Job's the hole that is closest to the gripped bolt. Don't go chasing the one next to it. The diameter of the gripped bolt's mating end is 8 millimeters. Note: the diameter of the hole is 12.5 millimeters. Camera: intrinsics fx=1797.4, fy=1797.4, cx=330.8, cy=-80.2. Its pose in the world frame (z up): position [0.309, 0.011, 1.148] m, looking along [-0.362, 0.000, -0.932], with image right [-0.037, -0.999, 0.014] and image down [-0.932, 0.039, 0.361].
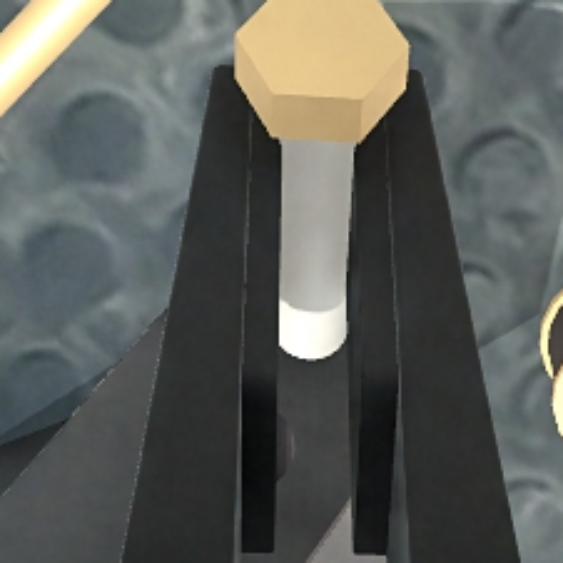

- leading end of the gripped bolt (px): [310, 329]
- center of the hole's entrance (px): [238, 446]
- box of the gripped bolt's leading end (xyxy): [273, 298, 346, 361]
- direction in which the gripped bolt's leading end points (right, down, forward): [-0.03, 0.73, 0.68]
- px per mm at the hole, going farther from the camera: 7.7
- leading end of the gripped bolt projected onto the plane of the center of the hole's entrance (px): [306, 406]
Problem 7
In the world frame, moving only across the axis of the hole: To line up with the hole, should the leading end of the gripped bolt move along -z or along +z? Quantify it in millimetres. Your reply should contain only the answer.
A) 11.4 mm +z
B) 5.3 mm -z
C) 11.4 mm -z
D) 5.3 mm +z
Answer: D
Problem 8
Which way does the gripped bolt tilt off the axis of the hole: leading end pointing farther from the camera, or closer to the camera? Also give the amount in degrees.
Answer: 4.5° farther
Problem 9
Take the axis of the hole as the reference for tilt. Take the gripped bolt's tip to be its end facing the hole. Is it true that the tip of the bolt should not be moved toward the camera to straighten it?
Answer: No
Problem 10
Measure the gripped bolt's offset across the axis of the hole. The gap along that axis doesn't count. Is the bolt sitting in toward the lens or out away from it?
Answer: out
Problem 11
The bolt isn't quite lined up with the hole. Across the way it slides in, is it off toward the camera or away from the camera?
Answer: away
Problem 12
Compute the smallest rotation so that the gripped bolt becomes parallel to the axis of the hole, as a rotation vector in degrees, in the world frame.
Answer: [0, 5, 0]
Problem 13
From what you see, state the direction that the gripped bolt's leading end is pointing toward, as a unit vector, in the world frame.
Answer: [-0.93, 0.06, -0.37]
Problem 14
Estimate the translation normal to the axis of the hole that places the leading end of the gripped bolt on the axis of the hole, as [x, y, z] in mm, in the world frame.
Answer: [-1.1, 7.7, 5.3]
